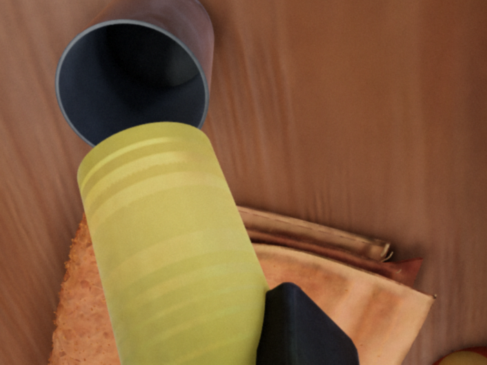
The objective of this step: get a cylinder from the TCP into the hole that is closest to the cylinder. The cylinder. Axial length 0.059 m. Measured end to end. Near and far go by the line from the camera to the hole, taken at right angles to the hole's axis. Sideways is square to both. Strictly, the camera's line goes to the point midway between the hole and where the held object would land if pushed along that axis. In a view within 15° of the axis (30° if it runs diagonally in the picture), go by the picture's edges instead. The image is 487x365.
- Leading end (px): (146, 164)
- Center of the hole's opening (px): (133, 95)
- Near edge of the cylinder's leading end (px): (176, 121)
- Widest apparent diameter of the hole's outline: 150 px
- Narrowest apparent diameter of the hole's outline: 130 px
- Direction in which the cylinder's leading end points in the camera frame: [-0.37, -0.80, 0.47]
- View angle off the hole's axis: 24°
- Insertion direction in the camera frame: [-0.06, -0.49, 0.87]
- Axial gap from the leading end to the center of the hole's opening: 41 mm
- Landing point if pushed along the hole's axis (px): (167, 95)
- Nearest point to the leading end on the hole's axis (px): (101, 165)
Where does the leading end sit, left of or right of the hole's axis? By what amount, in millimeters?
9 mm right
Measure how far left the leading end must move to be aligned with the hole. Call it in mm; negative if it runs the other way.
9
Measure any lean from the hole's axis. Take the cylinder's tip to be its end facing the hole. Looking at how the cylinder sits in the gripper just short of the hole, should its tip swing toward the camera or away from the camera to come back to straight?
Its tip should swing 19° away from the camera.
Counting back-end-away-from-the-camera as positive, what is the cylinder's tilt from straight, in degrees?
19 degrees
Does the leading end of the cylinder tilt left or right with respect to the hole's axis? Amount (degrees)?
29° left
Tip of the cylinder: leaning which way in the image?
Left
